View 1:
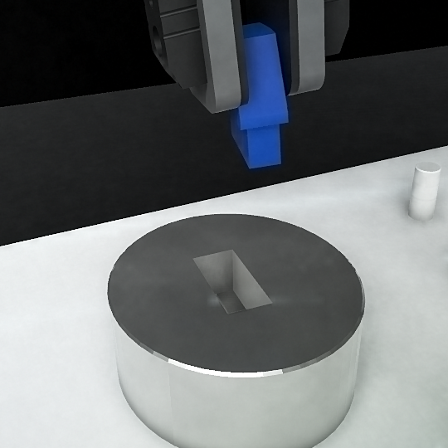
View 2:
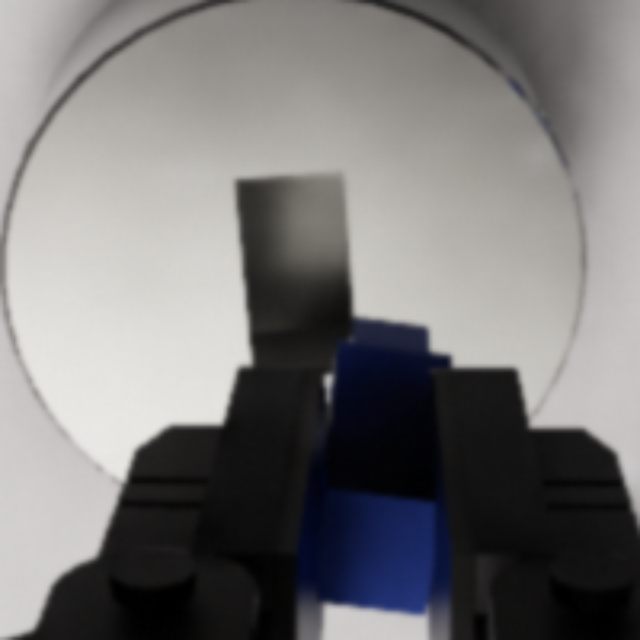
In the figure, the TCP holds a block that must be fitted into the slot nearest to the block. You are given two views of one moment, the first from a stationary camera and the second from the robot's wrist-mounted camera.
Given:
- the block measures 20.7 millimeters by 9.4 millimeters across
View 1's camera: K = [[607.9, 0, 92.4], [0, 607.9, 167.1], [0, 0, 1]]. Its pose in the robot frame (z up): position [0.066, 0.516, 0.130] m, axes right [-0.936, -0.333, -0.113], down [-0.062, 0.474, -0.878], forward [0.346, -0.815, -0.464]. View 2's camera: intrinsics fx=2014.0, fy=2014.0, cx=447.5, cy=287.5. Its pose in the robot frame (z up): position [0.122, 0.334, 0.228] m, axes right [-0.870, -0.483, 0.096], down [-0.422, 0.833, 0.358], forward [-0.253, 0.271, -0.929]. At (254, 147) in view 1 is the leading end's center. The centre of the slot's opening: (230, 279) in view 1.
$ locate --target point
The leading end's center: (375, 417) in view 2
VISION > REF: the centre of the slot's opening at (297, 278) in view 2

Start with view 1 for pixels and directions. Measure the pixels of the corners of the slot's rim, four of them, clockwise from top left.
(192, 258), (232, 249), (272, 303), (227, 314)

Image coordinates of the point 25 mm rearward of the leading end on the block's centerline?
(247, 36)

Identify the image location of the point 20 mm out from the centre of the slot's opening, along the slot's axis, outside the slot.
(229, 210)

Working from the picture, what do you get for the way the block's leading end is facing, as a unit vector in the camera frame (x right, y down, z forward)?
[0.18, 0.88, 0.44]

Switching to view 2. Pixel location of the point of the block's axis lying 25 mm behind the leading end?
(376, 546)

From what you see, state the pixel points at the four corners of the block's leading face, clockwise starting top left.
(353, 316), (428, 326), (397, 514), (324, 505)

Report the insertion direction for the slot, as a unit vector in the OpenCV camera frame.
[-0.10, -0.36, 0.93]

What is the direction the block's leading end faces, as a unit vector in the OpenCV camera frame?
[-0.04, -0.33, 0.94]

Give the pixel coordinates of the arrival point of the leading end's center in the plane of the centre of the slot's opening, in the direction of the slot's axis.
(354, 276)

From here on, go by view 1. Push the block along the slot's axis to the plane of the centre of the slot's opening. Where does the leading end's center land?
(253, 274)

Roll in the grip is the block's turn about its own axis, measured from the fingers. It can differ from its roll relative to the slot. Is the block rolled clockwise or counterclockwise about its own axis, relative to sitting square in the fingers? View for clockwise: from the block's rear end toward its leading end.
clockwise

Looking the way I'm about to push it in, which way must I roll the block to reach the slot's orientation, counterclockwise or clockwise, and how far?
Counterclockwise, 12°.

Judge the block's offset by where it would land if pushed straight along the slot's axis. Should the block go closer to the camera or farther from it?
Closer

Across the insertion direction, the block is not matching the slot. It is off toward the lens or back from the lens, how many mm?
Back from the lens, 2.1 mm.

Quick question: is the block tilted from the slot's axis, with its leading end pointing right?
yes
